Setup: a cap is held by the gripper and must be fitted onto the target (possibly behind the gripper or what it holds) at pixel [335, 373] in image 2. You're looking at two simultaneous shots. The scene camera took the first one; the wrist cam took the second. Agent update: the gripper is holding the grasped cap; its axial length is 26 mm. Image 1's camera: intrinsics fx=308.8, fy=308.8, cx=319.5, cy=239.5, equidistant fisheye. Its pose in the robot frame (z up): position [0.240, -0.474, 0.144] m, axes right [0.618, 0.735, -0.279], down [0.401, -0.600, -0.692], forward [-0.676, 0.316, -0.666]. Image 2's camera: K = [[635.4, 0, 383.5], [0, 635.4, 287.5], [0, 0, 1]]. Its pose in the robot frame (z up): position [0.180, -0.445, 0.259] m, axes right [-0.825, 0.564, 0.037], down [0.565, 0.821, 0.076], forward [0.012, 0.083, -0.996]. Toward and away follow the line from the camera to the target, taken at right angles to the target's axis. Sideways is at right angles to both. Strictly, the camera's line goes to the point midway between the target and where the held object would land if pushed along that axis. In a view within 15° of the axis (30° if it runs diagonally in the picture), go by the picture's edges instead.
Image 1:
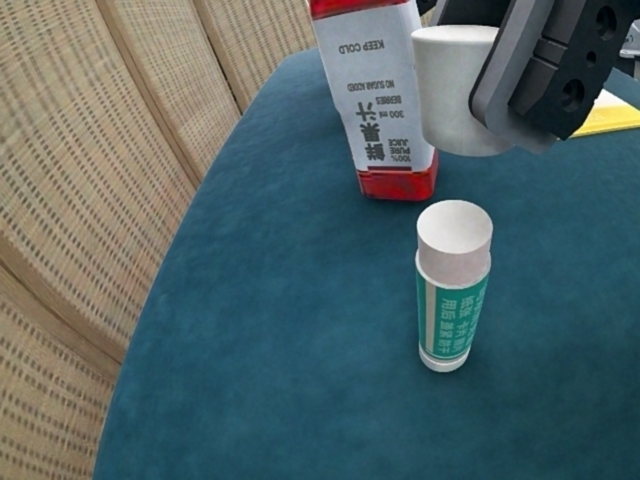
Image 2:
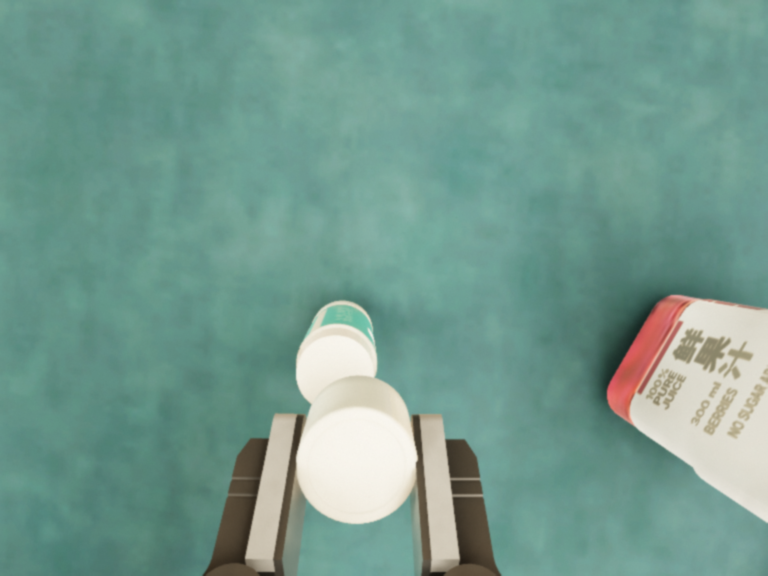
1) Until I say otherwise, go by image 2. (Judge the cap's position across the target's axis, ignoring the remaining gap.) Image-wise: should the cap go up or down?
Up
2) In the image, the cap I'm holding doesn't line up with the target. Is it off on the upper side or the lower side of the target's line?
lower
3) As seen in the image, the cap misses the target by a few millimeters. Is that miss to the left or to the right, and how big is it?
To the right, 7 mm
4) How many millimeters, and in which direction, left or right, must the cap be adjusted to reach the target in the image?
7 mm, left
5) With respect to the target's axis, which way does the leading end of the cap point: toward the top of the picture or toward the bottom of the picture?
Up
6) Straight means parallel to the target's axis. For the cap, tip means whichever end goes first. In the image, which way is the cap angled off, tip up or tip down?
Tip up
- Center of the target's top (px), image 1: (454, 223)
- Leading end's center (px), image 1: (469, 132)
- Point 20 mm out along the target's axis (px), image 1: (454, 162)
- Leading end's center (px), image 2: (358, 425)
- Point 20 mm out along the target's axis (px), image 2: (332, 390)
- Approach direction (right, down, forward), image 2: [-0.04, -0.08, 1.00]
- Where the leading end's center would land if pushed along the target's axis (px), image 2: (358, 400)
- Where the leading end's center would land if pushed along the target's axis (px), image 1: (468, 203)
